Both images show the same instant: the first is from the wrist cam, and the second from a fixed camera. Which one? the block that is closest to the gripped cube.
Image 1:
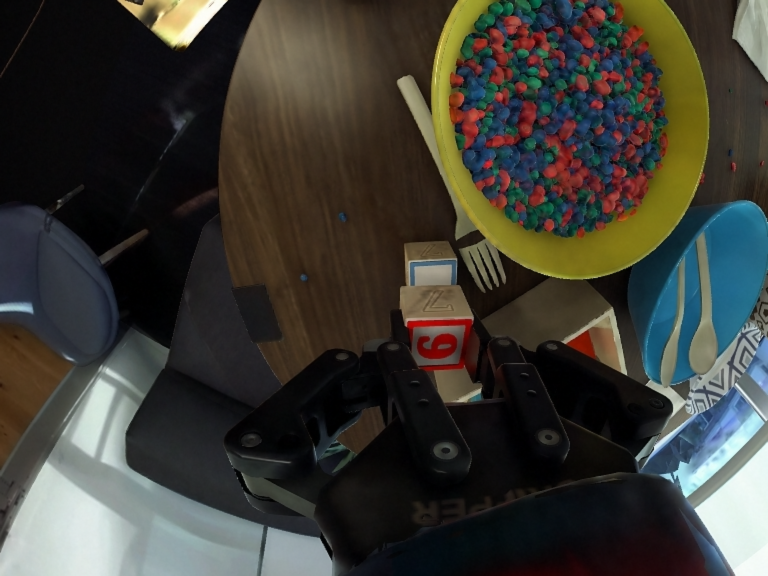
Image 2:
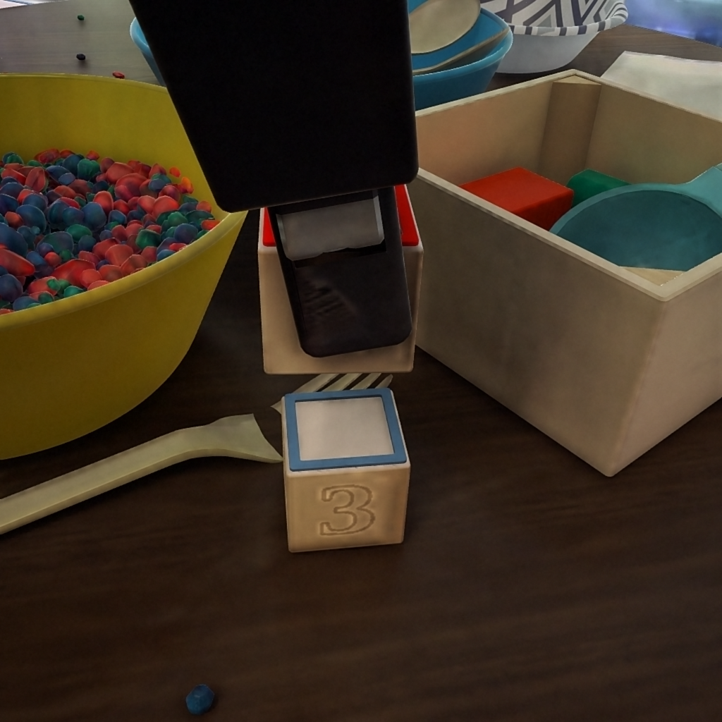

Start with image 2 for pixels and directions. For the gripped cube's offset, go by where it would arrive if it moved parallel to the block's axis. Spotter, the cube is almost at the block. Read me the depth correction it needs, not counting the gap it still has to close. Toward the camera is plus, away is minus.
-8.6 mm

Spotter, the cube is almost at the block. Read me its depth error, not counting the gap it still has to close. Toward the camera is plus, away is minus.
+8.6 mm

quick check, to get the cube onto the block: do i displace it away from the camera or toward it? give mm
away from the camera, 8.6 mm

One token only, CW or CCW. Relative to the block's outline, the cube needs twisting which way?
CCW

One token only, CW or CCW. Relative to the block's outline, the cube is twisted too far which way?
CW

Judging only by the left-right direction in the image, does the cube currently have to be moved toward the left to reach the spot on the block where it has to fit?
No

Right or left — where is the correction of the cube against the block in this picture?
Right
